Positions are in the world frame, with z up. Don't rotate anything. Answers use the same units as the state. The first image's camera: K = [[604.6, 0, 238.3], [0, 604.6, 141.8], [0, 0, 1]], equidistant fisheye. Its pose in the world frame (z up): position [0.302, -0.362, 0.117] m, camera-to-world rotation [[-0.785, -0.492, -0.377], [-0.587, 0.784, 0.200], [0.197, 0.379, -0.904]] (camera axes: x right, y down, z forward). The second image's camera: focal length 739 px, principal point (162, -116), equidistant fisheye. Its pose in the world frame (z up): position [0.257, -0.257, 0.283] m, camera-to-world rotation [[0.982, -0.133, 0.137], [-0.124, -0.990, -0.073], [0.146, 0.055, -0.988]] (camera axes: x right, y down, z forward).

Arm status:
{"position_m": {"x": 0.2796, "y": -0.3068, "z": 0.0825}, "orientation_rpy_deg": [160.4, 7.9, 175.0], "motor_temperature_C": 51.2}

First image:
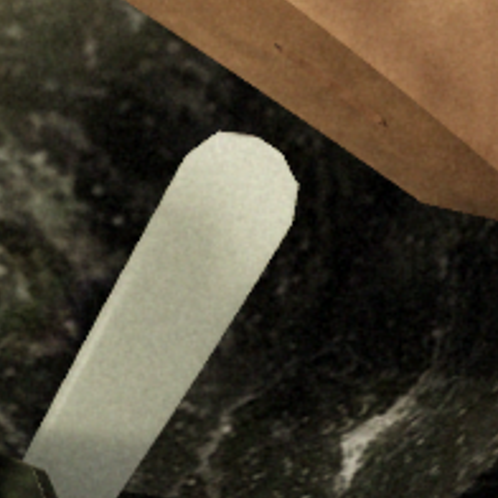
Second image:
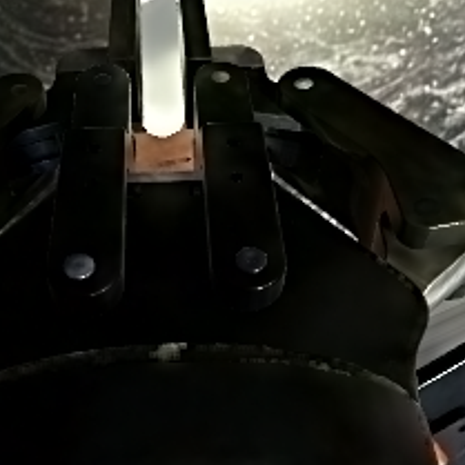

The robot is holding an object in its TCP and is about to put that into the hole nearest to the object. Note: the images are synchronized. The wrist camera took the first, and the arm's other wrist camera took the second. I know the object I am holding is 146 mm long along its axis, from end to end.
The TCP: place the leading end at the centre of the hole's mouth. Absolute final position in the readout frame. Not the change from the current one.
{"x": 0.2793, "y": -0.3152, "z": 0.0864}
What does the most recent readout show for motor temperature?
51.2 C
